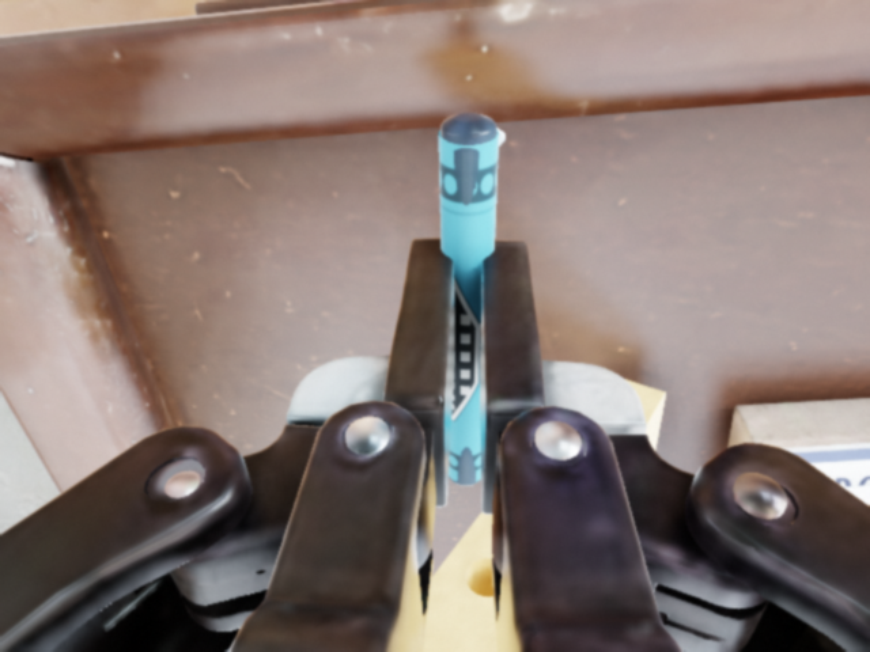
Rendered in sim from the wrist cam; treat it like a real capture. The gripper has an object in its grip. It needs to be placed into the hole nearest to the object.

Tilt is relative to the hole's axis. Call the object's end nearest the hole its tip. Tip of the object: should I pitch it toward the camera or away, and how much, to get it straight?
Toward, 6°

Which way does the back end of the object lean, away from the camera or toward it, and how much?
Toward the camera, 6 degrees.

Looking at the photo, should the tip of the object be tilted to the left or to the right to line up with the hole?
To the right.

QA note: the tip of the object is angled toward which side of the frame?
Left

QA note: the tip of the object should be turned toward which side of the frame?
Right

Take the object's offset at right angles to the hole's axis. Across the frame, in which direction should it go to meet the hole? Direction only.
right

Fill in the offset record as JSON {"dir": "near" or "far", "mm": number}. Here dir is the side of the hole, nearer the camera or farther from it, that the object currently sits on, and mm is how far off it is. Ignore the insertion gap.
{"dir": "far", "mm": 3.3}

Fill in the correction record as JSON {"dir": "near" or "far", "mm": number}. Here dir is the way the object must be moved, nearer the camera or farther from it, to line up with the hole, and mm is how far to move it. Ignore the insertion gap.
{"dir": "near", "mm": 3.3}
